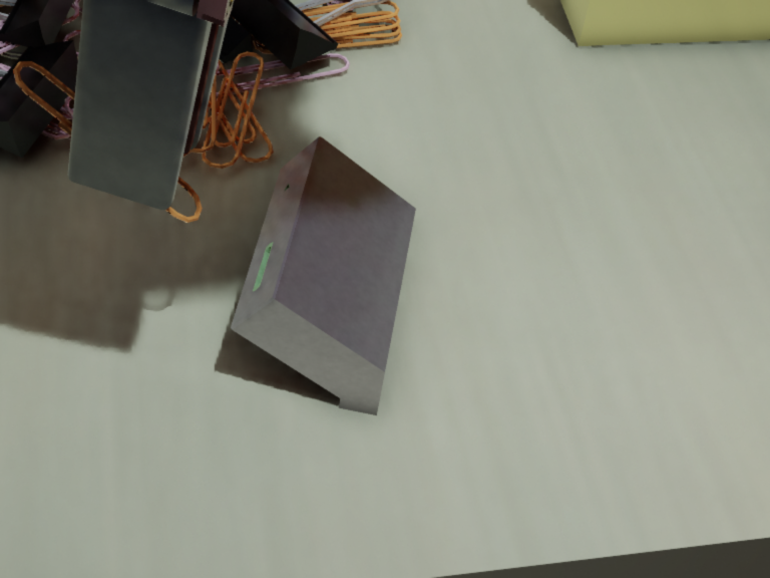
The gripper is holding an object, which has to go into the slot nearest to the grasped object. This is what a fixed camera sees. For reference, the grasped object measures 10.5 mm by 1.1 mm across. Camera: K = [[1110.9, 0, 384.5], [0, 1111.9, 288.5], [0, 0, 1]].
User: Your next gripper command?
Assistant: Swing the object's rear end 4° down in the image, pivoting on its leading end. Twist it 4° clockwise, as seen from its rear end. Move the object 1.5 mm down in the image and 0.6 mm farther from the camera. Then push it straight in.
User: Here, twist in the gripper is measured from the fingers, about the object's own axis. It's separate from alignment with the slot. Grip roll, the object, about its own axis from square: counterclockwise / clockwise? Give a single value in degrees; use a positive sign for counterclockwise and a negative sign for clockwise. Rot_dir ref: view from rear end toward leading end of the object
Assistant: 0
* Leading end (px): (199, 215)
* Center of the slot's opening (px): (262, 266)
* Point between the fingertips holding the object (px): (137, 146)
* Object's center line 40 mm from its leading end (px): (44, 91)
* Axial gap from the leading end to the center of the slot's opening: 18.3 mm
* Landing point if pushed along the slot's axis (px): (267, 261)
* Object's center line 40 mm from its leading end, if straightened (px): (35, 103)
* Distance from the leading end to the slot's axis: 1.6 mm
